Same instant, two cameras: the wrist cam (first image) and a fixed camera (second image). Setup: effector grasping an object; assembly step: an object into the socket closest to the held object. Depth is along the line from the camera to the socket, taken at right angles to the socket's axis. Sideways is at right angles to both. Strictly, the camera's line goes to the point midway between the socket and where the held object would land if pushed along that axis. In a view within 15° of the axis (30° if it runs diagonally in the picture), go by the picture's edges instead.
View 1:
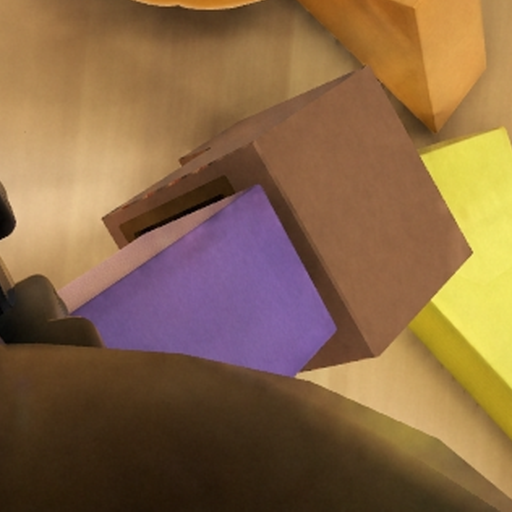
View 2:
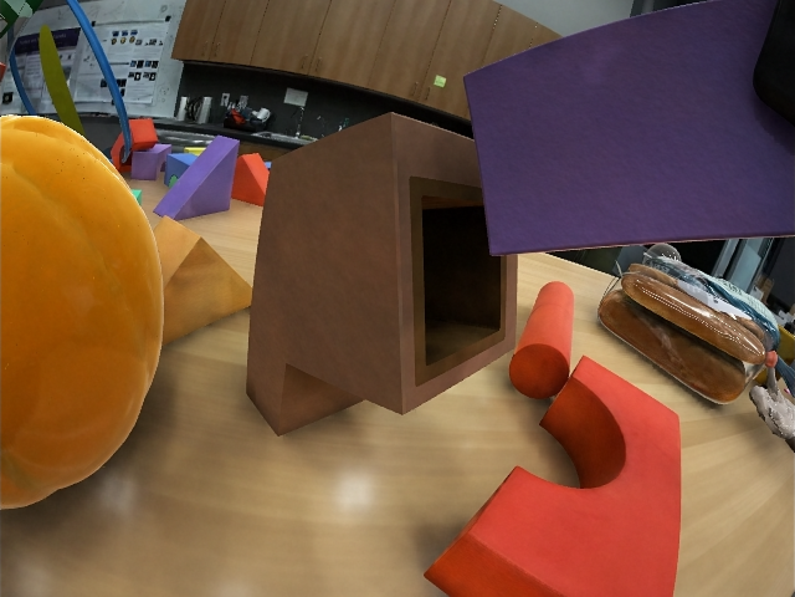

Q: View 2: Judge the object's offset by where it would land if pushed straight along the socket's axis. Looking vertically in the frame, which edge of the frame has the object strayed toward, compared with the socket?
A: The top edge
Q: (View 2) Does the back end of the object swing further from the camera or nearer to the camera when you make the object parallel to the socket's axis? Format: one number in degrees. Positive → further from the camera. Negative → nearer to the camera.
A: 1
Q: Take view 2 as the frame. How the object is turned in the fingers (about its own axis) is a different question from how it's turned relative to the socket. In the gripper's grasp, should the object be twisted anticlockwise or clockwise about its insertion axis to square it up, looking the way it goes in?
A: Clockwise
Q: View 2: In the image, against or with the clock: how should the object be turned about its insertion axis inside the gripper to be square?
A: with the clock
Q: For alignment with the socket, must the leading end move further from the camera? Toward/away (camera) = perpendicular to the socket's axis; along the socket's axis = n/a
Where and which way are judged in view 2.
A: yes
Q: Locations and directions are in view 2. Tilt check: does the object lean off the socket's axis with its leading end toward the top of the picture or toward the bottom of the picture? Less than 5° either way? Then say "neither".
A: down
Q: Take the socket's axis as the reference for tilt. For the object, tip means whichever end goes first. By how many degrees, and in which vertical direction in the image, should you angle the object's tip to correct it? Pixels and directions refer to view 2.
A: 7° up
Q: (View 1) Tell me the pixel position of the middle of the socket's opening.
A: x=211, y=276
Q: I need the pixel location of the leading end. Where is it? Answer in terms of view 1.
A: x=237, y=278
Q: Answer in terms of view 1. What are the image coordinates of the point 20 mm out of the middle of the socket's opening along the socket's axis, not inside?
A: x=162, y=315
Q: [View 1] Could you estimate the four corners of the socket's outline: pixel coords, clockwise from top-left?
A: x=133, y=233, x=222, y=192, x=298, y=324, x=201, y=349
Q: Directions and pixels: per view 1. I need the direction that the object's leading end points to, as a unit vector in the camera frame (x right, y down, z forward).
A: [0.55, -0.38, 0.74]
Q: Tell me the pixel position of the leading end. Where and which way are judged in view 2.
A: x=516, y=173
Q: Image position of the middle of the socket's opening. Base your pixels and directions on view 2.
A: x=469, y=275
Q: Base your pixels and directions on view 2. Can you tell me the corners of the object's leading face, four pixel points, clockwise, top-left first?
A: x=459, y=75, x=533, y=120, x=553, y=251, x=487, y=257
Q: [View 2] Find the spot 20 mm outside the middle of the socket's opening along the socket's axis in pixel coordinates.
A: x=541, y=280
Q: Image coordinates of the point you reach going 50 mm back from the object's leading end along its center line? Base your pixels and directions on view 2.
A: x=732, y=137
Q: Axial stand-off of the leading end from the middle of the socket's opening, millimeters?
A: 14.8 mm
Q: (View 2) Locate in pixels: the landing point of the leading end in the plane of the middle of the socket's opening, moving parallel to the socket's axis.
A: x=463, y=178
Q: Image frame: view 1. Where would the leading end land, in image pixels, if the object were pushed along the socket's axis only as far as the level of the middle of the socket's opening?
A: x=273, y=249
